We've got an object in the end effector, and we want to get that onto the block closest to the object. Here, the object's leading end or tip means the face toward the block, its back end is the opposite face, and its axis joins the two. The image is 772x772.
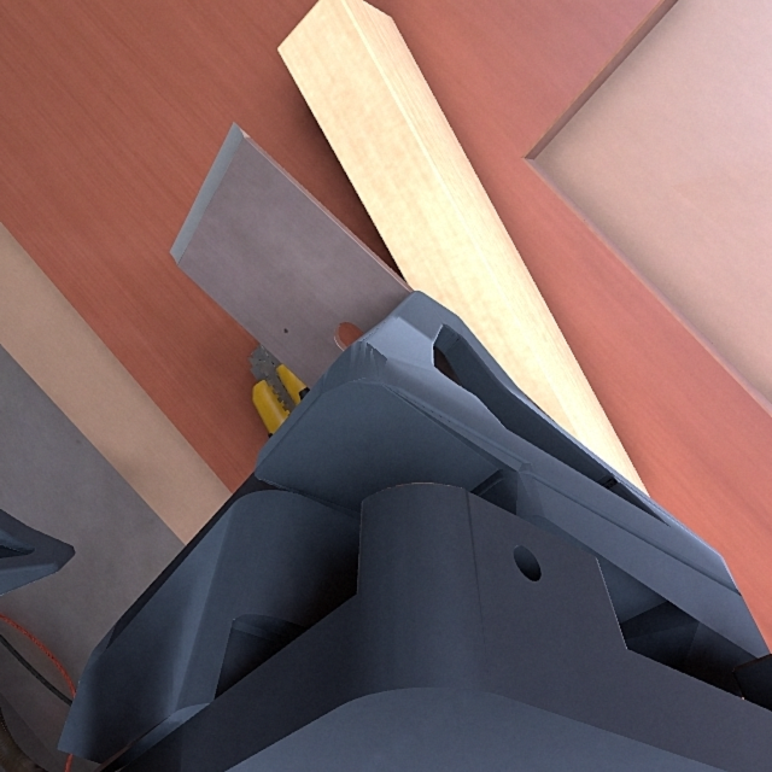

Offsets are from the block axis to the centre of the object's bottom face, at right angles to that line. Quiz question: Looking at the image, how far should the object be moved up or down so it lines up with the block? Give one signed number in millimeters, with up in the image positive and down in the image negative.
-5 mm

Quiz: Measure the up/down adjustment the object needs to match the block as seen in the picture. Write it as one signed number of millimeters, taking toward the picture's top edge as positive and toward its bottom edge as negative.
-5 mm

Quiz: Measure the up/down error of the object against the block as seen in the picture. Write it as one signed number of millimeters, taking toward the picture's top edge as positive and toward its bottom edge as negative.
+5 mm

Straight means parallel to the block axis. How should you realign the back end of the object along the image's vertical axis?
Tilt it up

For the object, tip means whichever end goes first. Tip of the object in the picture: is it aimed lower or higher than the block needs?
higher

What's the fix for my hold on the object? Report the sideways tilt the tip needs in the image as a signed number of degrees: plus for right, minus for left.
6°

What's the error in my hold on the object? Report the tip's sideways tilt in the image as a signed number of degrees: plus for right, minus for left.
-6°

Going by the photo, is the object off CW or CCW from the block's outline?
It's off 16° CCW.

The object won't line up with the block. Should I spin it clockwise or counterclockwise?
Spin it 16° clockwise.

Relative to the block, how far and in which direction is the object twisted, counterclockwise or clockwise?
It's twisted 16° counterclockwise.

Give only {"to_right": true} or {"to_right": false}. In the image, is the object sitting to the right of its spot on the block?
{"to_right": false}

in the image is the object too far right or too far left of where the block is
too far left
